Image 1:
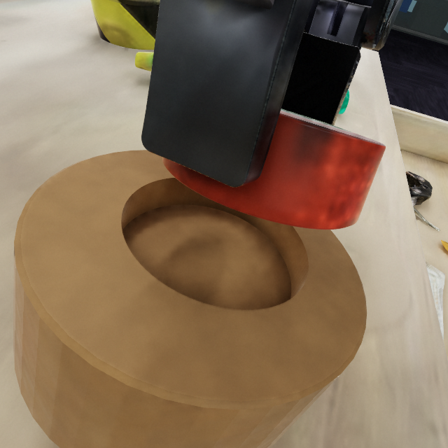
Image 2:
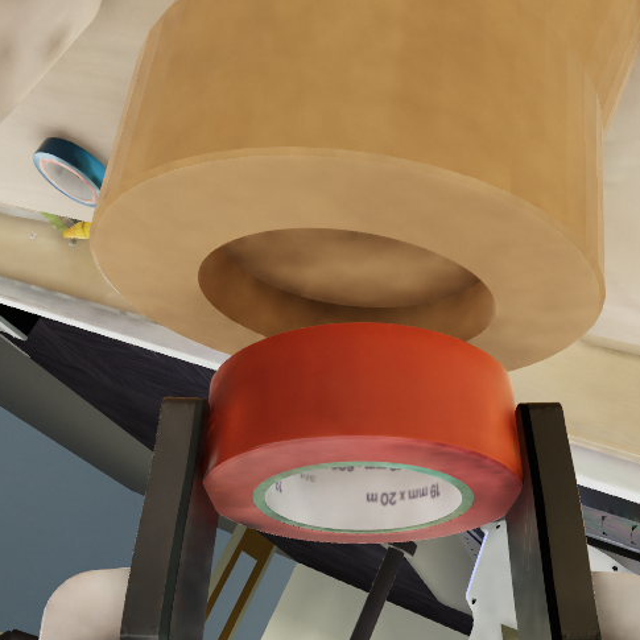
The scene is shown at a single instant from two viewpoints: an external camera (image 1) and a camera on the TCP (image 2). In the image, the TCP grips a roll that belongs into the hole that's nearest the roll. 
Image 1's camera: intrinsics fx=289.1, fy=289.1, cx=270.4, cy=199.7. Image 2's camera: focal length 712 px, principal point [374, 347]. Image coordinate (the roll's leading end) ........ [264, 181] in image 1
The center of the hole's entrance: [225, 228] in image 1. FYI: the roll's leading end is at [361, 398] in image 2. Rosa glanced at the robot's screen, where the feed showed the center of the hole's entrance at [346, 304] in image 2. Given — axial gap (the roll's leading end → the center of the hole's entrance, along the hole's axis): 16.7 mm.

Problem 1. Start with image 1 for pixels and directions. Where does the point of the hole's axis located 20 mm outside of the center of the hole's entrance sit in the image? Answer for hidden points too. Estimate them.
[251, 169]

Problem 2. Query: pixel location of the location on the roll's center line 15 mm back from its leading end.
[281, 127]

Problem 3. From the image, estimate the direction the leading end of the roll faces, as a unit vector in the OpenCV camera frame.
[-0.30, 0.90, 0.31]

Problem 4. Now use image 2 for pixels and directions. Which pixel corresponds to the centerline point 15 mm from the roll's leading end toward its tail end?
[361, 479]

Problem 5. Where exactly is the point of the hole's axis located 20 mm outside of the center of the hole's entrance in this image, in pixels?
[333, 409]

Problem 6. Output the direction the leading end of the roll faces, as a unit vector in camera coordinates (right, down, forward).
[-0.01, -0.86, 0.51]

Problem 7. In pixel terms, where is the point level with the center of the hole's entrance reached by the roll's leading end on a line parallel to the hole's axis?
[371, 313]

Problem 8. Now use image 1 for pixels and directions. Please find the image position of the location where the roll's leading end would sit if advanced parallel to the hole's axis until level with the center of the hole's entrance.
[242, 228]

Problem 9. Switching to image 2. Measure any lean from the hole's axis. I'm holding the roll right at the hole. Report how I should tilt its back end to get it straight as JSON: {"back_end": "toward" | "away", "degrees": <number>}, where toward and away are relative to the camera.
{"back_end": "away", "degrees": 10}

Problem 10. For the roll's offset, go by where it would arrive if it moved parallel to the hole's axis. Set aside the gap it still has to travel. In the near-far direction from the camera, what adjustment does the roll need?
Move it nearer the camera.

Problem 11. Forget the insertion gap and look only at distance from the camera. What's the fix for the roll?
Move it toward the camera.

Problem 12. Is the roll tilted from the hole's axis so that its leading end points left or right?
Left

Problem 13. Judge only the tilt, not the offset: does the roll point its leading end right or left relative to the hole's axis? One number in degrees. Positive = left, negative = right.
6

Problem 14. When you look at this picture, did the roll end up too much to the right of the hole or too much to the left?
right

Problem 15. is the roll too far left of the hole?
no

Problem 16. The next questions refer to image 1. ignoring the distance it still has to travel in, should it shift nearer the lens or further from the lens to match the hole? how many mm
nearer the lens, 3 mm

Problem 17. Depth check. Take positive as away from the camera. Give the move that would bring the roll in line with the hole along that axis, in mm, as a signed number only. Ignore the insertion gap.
-3

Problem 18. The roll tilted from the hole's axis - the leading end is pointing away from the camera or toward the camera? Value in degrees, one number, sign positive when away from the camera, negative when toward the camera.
-9
